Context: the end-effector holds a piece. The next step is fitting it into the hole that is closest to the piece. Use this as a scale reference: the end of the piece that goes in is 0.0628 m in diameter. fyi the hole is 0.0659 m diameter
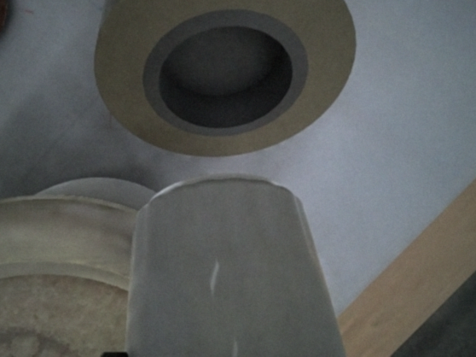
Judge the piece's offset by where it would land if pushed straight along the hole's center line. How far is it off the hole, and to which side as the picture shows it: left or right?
10 mm to the left
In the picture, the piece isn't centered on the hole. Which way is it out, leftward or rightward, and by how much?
Leftward, 10 mm
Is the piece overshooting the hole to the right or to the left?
left
